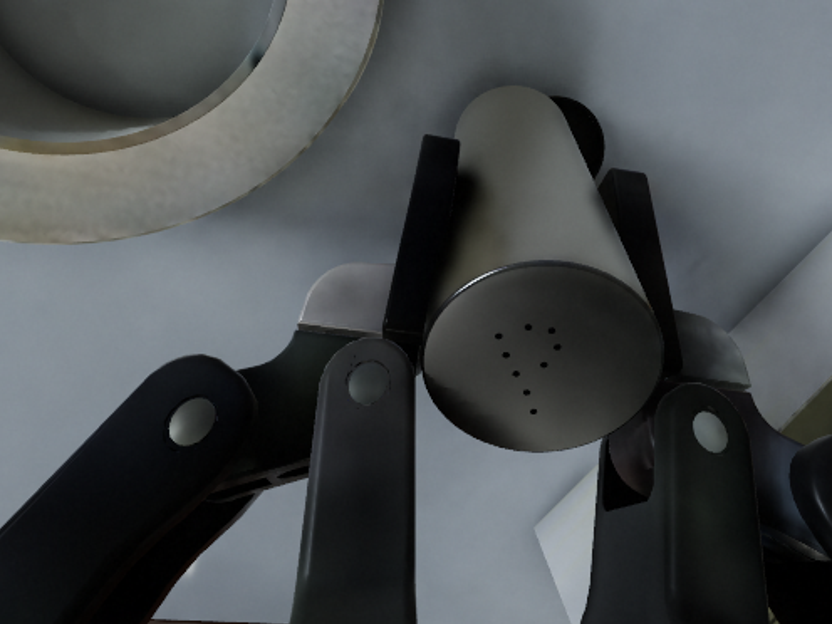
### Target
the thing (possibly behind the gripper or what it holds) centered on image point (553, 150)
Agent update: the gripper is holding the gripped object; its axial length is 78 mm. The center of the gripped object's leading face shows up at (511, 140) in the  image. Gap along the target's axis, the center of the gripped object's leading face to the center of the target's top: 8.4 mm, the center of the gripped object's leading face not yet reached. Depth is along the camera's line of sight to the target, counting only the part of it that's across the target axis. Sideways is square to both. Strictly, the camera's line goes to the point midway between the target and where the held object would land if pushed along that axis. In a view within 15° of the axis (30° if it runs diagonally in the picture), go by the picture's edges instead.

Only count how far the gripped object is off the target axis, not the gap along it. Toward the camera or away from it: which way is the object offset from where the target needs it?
Toward
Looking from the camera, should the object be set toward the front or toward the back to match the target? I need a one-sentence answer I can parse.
It should be set toward the back.
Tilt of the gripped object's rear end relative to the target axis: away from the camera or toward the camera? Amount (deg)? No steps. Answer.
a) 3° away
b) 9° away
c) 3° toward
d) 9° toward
c
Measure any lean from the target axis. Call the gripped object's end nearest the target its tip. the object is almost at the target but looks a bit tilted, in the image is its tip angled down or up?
its tip is angled up.
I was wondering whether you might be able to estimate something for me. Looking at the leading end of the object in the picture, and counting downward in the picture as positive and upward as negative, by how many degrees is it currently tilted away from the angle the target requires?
-16°
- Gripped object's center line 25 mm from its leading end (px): (517, 181)
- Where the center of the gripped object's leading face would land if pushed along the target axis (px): (504, 135)
